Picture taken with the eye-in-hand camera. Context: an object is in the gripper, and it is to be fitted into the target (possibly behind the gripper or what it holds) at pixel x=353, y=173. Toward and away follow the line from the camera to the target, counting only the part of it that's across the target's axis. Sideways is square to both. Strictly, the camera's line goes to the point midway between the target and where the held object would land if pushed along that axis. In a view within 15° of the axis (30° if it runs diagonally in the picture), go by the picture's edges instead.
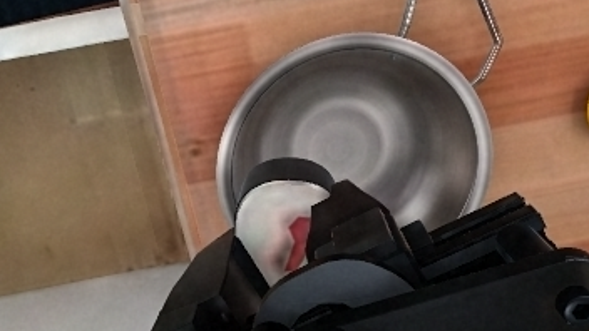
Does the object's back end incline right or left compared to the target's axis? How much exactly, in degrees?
6° left

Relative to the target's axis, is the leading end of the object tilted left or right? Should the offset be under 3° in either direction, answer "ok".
Right
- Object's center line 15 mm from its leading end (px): [292, 233]
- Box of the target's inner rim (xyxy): [230, 48, 476, 281]
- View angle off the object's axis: 22°
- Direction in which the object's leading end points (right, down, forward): [0.09, -0.28, 0.95]
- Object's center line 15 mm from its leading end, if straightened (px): [299, 234]
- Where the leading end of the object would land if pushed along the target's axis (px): [281, 177]
